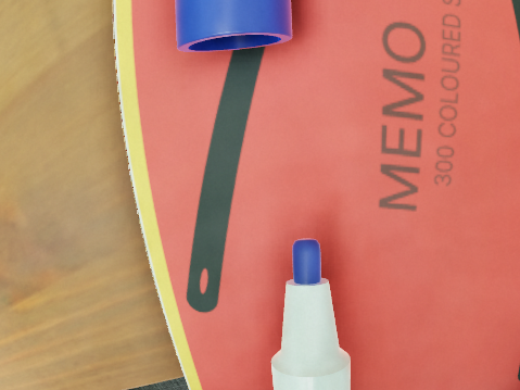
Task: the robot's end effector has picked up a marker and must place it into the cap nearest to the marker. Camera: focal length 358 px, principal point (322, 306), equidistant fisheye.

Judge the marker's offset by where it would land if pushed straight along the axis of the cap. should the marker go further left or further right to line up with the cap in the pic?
further left
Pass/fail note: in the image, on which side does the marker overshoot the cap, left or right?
Right
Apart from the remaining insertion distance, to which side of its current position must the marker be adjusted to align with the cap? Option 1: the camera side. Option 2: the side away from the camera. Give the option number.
2
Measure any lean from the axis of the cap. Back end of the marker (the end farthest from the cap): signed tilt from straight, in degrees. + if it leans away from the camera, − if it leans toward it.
-18.0°
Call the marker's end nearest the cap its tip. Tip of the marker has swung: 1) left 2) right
2
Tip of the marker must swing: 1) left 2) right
1
